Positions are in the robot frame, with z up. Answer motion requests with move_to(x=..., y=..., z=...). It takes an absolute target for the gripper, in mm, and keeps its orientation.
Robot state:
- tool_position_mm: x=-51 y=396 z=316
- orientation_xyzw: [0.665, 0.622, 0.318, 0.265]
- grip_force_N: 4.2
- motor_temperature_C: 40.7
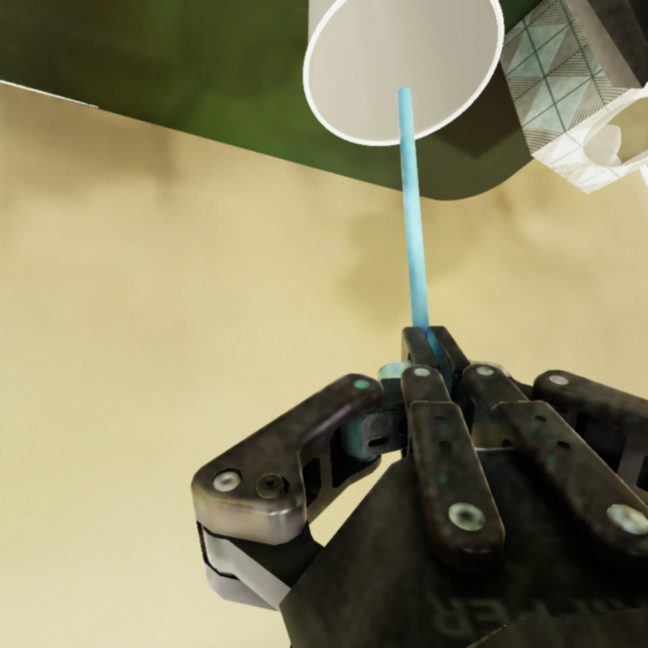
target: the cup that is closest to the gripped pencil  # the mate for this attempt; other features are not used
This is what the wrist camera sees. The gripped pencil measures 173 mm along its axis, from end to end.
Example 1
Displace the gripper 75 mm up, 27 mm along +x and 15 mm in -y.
move_to(x=-24, y=381, z=391)
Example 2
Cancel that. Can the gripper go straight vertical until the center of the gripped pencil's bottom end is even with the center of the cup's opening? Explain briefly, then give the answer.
Now at x=-51 y=396 z=316
Move by x=0 y=0 z=-17
x: -51 + 0 = -51
y: 396 + 0 = 396
z: 316 - 17 = 299
Answer: move_to(x=-51, y=396, z=299)
